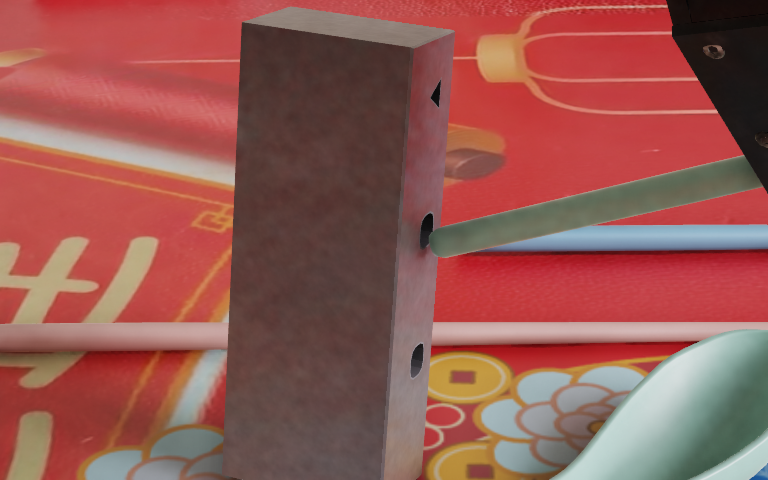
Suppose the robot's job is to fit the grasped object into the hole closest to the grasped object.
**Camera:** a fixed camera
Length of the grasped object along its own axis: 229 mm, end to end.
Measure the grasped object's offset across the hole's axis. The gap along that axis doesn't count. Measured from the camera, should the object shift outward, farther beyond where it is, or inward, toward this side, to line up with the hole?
Outward

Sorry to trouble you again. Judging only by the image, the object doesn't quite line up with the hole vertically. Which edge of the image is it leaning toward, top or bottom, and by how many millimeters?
Bottom, 2 mm

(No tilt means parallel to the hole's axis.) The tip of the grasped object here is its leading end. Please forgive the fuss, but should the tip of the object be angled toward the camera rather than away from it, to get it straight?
Yes

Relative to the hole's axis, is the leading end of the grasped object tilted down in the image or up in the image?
Down

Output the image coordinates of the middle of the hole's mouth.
(426, 230)

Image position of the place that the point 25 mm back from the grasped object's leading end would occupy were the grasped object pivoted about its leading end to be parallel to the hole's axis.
(556, 266)

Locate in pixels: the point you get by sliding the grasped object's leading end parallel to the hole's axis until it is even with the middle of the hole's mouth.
(423, 241)
